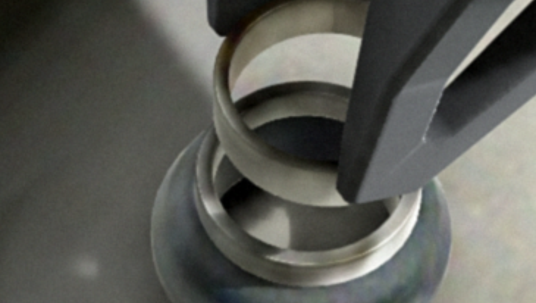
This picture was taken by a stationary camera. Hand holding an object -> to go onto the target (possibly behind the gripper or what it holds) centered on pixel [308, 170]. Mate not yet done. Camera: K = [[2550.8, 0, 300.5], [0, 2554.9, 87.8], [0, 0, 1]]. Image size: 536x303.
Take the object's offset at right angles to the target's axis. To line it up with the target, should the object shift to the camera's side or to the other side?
the camera's side

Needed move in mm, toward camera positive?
1.4 mm

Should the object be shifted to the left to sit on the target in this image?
Yes

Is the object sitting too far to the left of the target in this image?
No
